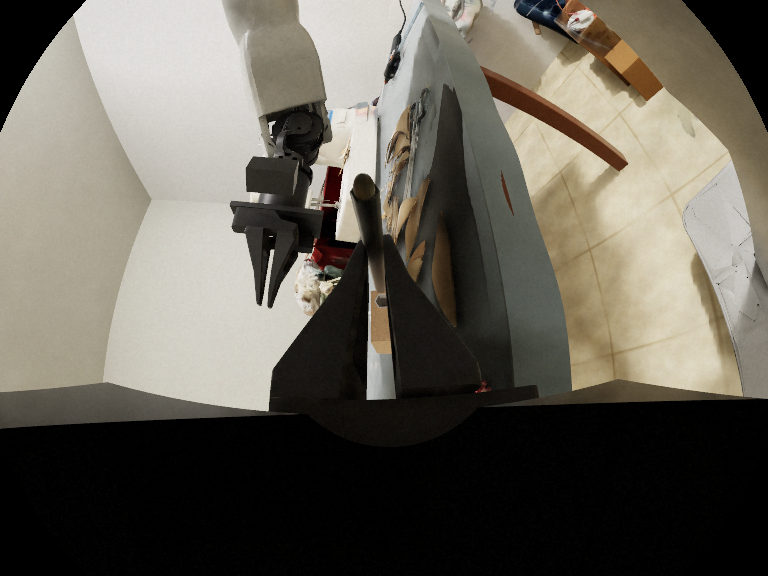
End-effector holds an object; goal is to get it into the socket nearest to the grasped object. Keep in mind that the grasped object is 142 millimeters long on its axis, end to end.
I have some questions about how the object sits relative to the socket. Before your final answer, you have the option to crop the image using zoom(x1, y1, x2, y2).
zoom(340, 250, 440, 350)
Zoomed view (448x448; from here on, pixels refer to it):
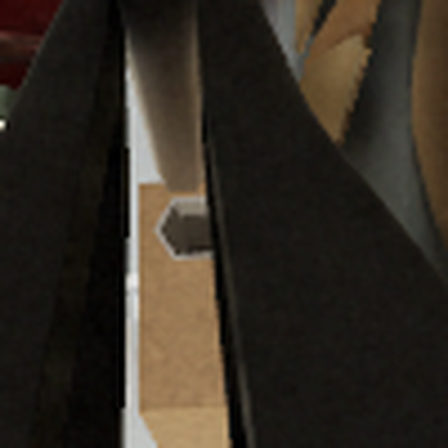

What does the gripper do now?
Swing the object's tail end 17° further from the camera, pivoting on its leading end. Shift the object 1.1 mm to the left and 3.9 mm further from the camera. Then slide it straight in.
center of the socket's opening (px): [191, 227]
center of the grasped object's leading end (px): [182, 169]
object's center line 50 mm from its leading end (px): [168, 86]
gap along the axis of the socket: 28.8 mm
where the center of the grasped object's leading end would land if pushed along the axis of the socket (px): [202, 243]
